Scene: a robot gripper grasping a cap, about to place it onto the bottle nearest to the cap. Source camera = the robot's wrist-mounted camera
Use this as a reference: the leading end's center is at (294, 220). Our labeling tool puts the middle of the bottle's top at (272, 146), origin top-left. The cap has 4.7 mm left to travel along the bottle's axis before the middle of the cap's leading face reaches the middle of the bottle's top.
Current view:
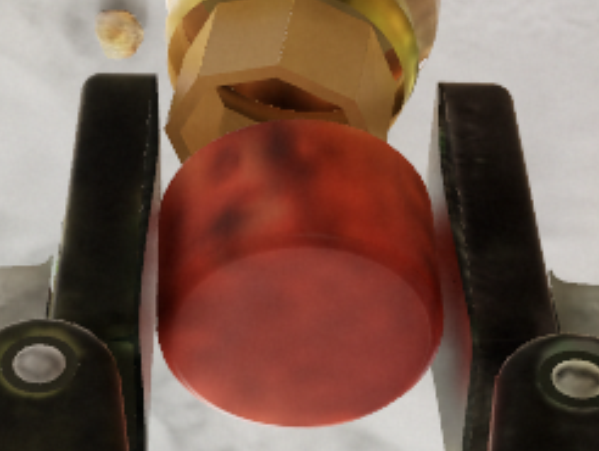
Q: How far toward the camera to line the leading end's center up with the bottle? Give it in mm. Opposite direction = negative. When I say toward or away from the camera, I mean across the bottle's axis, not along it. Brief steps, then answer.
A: Leading end at (294, 220), bottle at (272, 146)
Gap along the axis ≈ 4.7 mm
Pushed straight on, it lands at (302, 183)
Its miss has a component of 29.3 px away from the camera
Scale that way ≈ 7.84 px/mm
Offset = 29.3 / 7.84 = 3.7 mm
Answer: 3.7
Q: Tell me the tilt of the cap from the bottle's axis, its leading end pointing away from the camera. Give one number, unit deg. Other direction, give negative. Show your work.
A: If it were straight, the cap would be seen about 47° from end-on
It's seen about 45° from end-on
Its back end leans 47 - 45 = 2° toward the camera, so its leading end points away from the camera
Answer: 2
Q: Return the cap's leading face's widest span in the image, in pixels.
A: 274 px
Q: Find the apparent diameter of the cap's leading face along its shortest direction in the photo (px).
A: 198 px
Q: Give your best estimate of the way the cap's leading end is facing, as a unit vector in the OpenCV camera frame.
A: [0.03, -0.62, 0.78]
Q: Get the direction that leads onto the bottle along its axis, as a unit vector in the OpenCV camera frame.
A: [0.23, -0.63, 0.74]
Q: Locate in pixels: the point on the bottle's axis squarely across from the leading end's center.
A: (263, 183)
